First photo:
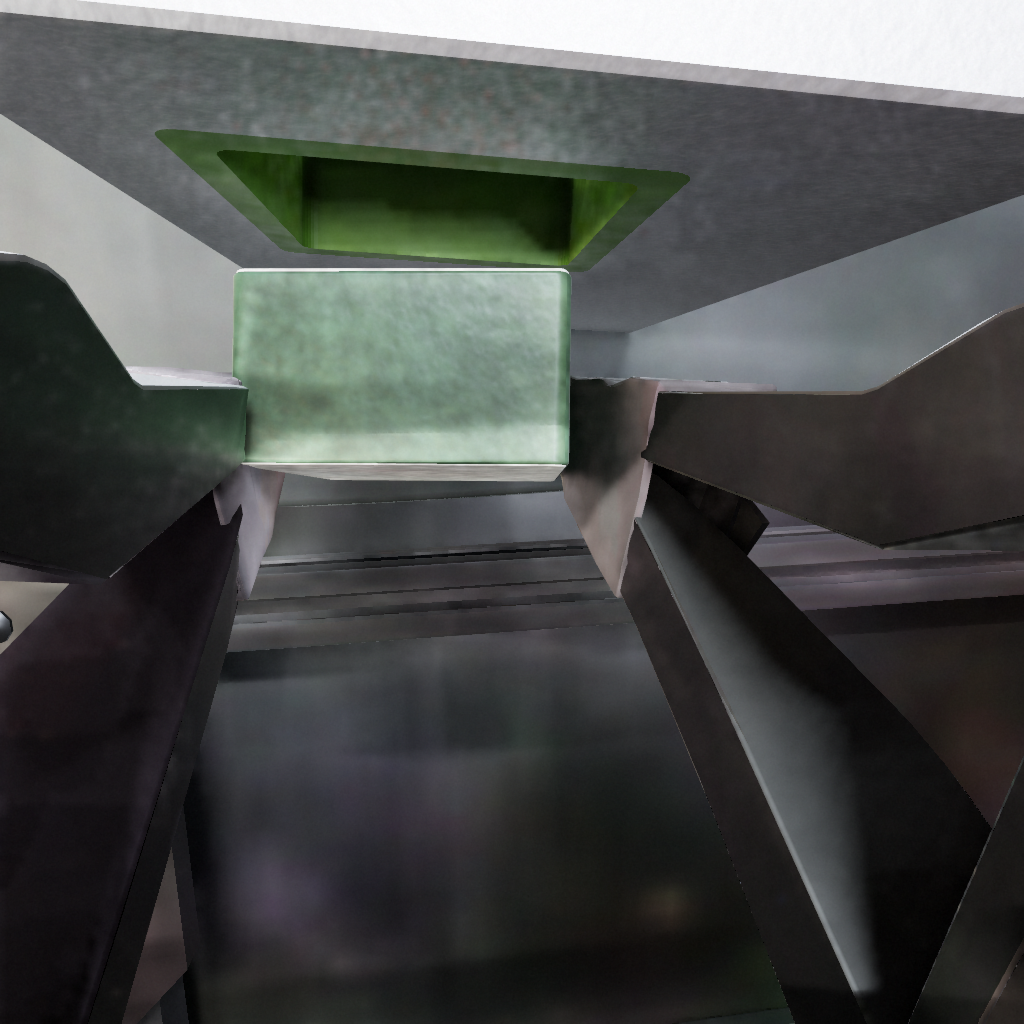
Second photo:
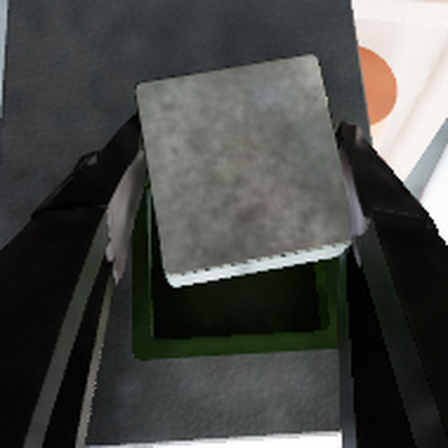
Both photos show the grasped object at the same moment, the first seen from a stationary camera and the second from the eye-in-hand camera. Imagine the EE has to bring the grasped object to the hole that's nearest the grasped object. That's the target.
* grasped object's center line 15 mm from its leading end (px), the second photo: (242, 167)
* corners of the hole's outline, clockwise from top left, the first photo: (210, 148), (642, 184), (566, 266), (304, 248)
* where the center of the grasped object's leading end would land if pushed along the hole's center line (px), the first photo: (428, 243)
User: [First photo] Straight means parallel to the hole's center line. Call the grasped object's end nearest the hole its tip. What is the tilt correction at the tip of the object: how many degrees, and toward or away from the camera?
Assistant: 9° toward the camera
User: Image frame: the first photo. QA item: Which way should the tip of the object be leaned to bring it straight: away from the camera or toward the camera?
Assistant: The tip should be leaned 9° toward the camera.
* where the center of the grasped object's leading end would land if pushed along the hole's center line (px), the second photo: (237, 198)
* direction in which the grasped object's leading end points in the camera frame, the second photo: [-0.03, 0.28, 0.96]
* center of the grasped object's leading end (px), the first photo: (426, 315)
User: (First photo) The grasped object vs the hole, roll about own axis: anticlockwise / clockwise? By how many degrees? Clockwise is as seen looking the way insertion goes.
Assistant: 7 deg anticlockwise
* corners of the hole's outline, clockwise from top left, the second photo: (146, 165), (311, 158), (330, 330), (150, 340)
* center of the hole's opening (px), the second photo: (235, 244)
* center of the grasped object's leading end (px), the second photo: (239, 183)
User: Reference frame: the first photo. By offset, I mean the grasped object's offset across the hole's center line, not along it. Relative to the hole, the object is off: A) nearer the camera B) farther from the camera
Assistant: B
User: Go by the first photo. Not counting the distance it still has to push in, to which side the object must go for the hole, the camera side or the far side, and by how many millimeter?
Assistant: To the camera side, 10.6 mm.
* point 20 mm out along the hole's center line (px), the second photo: (239, 214)
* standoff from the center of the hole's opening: 9.1 mm
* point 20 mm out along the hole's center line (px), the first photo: (431, 399)
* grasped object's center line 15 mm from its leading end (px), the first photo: (425, 428)
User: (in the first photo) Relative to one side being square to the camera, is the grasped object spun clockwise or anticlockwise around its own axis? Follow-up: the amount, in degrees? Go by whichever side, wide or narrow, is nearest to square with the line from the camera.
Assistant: 9 deg anticlockwise
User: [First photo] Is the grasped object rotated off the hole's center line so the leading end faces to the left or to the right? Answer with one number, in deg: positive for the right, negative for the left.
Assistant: -1
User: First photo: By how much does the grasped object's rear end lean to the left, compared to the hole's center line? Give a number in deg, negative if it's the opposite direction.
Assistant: -1
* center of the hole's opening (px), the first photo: (436, 223)
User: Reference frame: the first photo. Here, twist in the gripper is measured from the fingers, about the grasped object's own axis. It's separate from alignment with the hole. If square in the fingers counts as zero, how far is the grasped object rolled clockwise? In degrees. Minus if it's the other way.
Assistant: -14
